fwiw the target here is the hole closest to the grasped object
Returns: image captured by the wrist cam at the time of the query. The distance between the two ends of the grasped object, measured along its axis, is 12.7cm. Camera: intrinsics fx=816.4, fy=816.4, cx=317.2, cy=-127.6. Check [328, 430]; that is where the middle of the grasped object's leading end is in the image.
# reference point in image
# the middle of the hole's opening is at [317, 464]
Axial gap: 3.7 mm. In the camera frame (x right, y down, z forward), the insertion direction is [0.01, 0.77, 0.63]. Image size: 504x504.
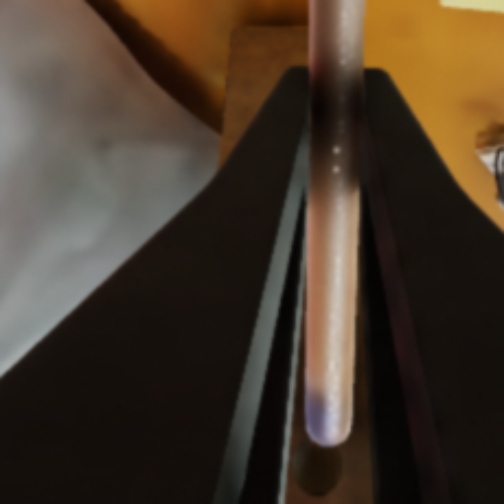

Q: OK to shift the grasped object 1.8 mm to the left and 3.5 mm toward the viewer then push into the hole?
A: No. Swing the grasped object's rear end 22° toward the viewer, pivoting on its leading end. Then make that move, and guide it straight in.

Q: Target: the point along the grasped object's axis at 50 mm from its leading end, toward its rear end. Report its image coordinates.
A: [333, 158]

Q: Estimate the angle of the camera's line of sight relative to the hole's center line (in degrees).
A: 15°

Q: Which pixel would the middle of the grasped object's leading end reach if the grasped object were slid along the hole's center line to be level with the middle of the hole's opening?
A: [328, 438]

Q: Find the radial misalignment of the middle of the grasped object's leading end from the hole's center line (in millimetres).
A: 3.9 mm
